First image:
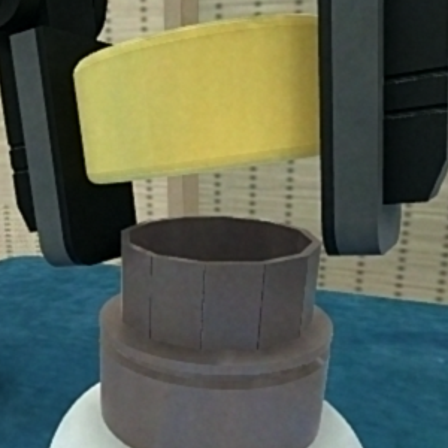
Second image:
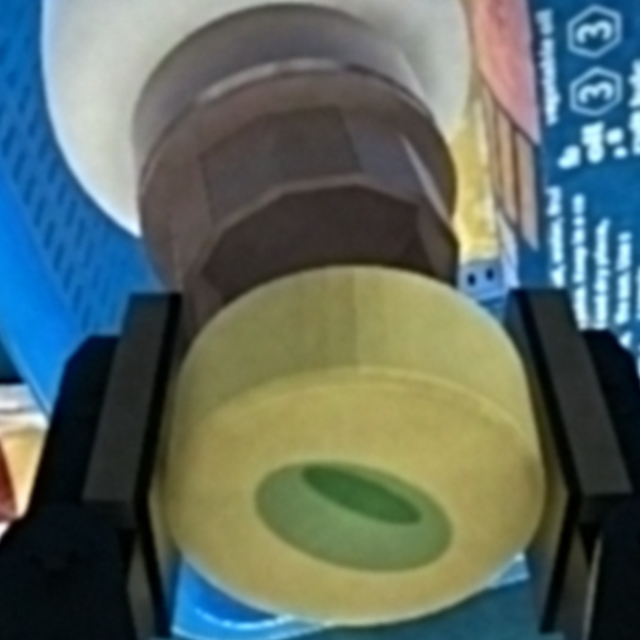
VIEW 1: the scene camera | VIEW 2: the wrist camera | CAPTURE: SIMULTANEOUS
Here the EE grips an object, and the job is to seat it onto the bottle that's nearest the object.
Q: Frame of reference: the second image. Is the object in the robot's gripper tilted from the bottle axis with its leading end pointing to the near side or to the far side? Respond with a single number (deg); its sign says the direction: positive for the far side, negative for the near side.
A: 5
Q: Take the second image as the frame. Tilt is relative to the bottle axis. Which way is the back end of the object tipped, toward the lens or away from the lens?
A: Toward the lens
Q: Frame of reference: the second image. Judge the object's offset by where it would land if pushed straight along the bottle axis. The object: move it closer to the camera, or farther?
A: Closer
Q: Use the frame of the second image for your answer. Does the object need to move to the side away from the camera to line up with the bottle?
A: No
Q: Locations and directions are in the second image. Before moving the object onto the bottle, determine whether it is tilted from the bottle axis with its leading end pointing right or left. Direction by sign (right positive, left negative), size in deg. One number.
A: 9
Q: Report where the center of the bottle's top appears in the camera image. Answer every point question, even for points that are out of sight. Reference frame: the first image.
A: [217, 236]
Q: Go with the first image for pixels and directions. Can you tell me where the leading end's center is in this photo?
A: [213, 167]
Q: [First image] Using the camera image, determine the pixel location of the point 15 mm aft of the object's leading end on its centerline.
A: [204, 68]
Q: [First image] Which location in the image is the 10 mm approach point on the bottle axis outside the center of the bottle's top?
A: [221, 178]
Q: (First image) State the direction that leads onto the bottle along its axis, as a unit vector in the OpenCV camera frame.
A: [0.01, 0.93, 0.37]
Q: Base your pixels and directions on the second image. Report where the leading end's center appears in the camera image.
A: [351, 400]
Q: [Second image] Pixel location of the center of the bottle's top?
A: [324, 292]
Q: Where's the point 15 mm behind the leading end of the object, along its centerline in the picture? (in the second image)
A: [354, 498]
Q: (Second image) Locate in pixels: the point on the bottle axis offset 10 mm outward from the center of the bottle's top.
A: [341, 350]
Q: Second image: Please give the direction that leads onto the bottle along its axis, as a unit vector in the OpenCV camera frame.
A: [-0.16, -0.70, 0.70]
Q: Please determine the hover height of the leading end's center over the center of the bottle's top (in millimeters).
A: 12.6 mm
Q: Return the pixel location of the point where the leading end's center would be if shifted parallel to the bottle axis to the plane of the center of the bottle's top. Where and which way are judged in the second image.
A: [330, 326]
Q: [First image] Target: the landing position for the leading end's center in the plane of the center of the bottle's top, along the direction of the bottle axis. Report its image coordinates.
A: [209, 244]
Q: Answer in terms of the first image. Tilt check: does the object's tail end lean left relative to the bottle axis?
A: yes
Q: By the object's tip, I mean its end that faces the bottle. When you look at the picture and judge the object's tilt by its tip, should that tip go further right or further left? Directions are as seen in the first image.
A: The tip should go further left.
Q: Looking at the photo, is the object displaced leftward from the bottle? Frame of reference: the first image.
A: Yes
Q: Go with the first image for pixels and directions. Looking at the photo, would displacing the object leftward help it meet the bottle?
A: No
